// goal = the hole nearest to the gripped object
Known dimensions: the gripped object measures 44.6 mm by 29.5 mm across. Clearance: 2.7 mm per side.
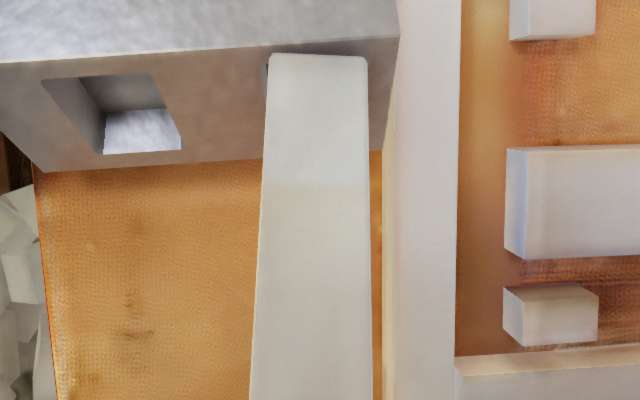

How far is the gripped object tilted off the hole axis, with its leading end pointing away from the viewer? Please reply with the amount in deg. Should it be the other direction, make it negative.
-1
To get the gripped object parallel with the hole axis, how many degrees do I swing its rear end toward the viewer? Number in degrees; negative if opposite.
+1
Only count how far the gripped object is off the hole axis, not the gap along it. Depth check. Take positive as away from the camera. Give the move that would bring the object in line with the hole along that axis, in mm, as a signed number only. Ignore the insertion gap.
+10.4
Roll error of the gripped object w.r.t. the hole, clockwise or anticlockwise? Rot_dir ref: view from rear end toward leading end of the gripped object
Clockwise
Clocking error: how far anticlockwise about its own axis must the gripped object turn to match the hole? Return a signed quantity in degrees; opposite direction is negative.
+5
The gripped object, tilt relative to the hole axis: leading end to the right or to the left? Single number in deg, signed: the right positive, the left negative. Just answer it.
+4
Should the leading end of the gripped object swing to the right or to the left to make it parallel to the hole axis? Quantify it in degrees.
4° left
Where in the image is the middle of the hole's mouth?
(316, 105)
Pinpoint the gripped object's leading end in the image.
(315, 92)
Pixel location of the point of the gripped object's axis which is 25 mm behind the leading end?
(313, 160)
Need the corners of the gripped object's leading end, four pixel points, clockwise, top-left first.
(269, 49), (367, 54), (352, 127), (272, 123)
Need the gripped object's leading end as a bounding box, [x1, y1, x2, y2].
[269, 49, 367, 127]
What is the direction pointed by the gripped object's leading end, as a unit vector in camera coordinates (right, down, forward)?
[0.02, -0.93, 0.38]
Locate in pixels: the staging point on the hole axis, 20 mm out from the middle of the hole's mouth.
(320, 155)
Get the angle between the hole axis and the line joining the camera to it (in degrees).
57
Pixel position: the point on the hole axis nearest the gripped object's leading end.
(316, 109)
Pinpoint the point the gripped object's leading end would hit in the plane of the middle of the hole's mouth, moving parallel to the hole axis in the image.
(315, 88)
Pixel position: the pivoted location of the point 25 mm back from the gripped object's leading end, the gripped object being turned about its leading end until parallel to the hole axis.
(319, 159)
